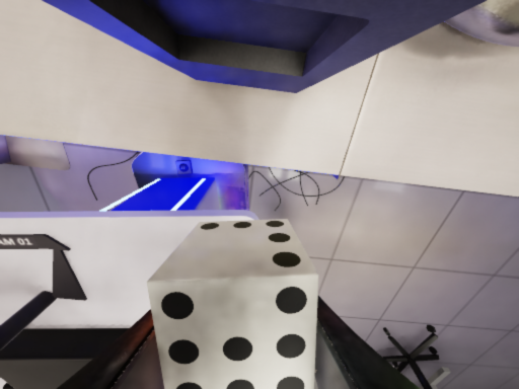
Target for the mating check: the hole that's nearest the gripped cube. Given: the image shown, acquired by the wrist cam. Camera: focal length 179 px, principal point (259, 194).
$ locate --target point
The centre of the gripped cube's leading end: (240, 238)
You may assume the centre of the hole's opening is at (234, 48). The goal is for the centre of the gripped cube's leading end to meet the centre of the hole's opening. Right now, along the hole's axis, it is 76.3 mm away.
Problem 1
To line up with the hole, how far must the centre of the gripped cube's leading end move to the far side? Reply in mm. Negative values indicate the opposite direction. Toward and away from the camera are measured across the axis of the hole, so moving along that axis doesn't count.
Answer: 9.5
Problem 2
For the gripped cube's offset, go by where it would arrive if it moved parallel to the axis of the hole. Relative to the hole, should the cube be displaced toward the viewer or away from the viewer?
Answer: Away from the viewer
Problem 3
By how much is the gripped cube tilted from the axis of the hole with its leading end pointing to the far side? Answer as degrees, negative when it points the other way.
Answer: 14.4
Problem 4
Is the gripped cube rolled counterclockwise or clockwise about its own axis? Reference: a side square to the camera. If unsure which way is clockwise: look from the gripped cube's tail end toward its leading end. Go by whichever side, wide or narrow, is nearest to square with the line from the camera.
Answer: counterclockwise
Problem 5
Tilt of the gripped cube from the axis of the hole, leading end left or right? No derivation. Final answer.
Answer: left
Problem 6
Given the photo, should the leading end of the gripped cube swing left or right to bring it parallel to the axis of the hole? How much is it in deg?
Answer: right, 6.6 degrees
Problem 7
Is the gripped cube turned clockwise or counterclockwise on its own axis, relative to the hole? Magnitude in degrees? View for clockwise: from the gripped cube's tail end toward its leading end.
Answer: clockwise, 0.8 degrees
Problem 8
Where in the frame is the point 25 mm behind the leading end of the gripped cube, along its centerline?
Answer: (242, 284)
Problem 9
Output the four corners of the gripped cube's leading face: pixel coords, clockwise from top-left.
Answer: (198, 221), (287, 217), (320, 273), (144, 281)
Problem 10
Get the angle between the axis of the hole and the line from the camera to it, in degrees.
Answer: 76.4 degrees
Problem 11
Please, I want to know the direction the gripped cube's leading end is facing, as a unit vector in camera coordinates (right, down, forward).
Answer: [-0.03, -0.98, -0.19]
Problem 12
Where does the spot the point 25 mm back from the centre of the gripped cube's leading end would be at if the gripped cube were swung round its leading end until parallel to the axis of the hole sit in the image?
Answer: (236, 275)
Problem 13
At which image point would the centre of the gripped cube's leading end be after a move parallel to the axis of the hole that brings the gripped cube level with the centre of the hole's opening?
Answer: (256, 43)
